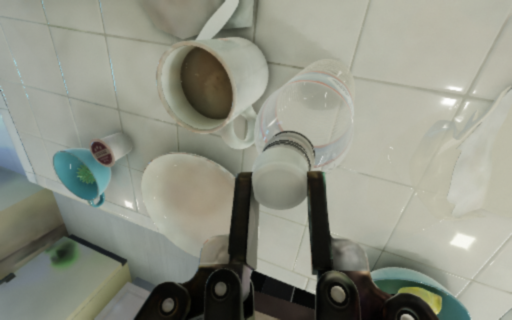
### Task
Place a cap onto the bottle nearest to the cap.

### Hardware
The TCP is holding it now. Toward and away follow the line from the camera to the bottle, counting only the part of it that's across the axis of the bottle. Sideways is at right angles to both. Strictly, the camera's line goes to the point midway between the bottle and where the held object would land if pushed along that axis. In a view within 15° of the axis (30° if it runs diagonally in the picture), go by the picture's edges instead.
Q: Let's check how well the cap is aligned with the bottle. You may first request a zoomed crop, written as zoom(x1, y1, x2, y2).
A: zoom(230, 110, 330, 210)
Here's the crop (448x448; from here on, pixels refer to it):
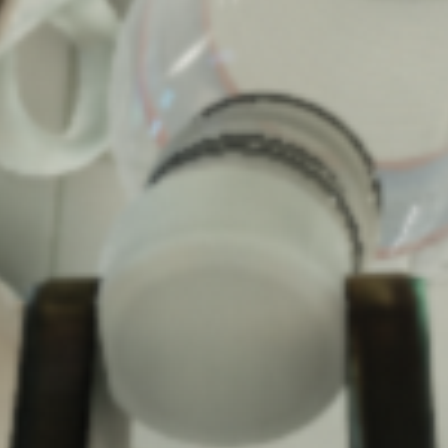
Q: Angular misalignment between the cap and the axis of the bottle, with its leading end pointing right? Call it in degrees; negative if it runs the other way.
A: -14
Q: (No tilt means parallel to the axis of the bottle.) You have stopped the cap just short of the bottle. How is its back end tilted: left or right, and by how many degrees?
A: Right, 14°
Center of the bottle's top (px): (234, 264)
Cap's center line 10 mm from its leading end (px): (220, 335)
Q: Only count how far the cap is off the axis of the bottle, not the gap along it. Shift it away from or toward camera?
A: Away
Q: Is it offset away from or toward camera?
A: Toward
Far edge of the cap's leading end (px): (177, 364)
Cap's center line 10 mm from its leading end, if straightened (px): (196, 326)
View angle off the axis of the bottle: 33 degrees
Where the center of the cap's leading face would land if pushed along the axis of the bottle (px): (236, 252)
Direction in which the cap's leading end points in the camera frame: [0.11, -0.53, 0.84]
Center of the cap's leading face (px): (223, 275)
